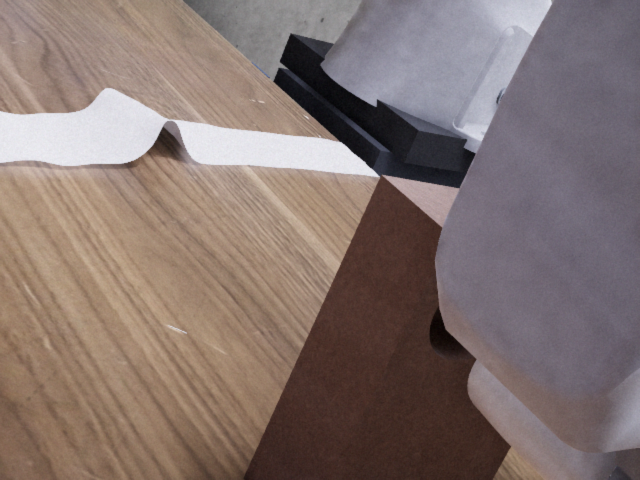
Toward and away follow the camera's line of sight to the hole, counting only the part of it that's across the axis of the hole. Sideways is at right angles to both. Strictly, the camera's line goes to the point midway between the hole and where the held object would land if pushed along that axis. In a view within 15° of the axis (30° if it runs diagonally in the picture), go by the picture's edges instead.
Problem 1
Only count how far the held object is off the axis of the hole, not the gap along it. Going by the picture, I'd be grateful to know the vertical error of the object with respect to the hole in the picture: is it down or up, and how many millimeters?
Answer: Down, 3.1 mm
